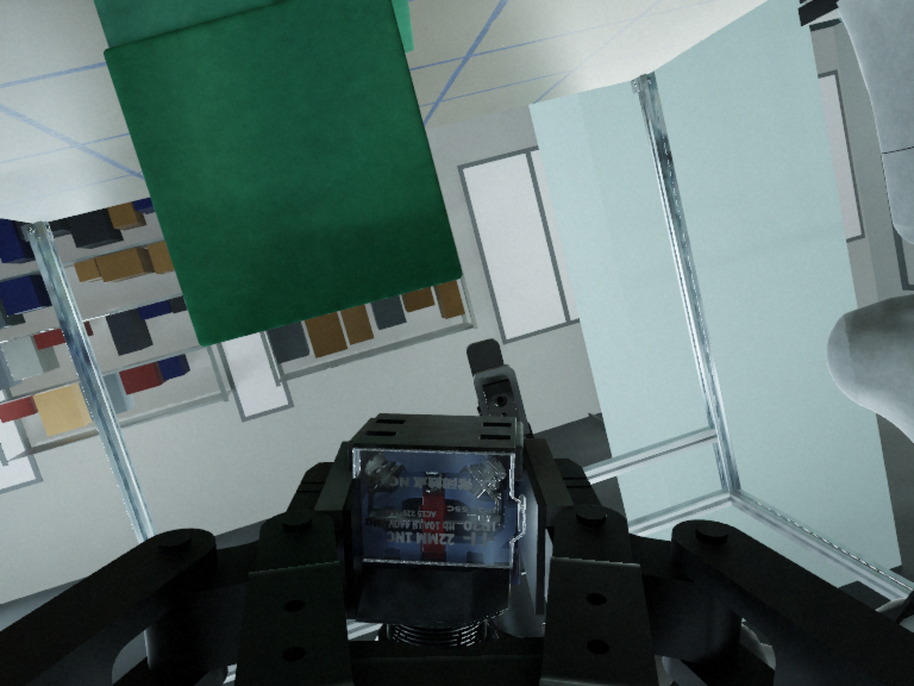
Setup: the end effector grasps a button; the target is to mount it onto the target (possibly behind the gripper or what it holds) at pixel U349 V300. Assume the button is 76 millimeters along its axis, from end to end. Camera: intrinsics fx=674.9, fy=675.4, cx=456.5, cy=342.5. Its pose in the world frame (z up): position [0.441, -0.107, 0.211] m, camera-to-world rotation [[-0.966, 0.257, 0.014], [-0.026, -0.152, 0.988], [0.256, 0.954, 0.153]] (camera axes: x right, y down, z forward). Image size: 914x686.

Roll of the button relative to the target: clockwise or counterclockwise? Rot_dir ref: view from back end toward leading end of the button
counterclockwise
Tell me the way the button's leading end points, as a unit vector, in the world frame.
[-0.26, 0.02, -0.96]
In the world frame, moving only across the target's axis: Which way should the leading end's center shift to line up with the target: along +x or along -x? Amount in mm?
+x, 11 mm
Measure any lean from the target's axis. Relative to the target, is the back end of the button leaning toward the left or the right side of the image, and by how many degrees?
Toward the left side, 15 degrees
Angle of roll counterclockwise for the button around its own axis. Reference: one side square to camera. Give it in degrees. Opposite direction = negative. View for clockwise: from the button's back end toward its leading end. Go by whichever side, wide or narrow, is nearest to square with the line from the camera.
+7
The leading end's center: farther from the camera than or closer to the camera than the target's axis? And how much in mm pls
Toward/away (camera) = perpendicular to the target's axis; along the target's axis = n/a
Can't tell exactly from this view: probably between 7 mm closer and 9 mm farther. A closer look or another angle would help.
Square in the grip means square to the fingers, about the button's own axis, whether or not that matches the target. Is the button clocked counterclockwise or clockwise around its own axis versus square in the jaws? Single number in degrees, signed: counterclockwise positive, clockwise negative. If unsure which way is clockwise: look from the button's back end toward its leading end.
+7
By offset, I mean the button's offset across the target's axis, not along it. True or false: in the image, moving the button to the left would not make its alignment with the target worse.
True
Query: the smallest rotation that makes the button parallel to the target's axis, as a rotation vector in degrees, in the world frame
[-1, -15, 0]
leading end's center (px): (440, 428)
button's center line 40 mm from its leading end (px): (439, 606)
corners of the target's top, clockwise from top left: (197, 349), (269, 316), (457, 266), (464, 277)
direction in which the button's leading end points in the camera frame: [0.01, -0.99, -0.13]
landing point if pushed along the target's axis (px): (400, 287)
